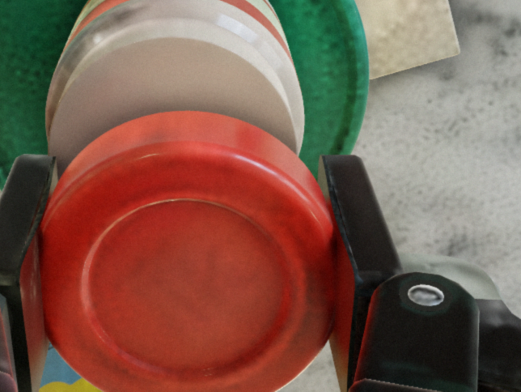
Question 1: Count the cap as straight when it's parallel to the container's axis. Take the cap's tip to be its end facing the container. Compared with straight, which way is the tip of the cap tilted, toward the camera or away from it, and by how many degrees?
Toward the camera, 3°
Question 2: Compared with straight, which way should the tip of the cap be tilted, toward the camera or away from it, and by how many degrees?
Away from the camera, 3°
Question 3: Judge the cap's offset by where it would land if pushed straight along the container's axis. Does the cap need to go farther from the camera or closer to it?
Closer to the camera, by 10 mm.
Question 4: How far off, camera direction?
10 mm too far from the camera.
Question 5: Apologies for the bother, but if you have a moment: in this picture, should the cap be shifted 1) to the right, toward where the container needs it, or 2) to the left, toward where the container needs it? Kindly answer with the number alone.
2
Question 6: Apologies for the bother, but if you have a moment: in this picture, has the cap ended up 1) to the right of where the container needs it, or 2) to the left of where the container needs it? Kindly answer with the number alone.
1
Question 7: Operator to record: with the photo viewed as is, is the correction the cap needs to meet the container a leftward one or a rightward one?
Leftward
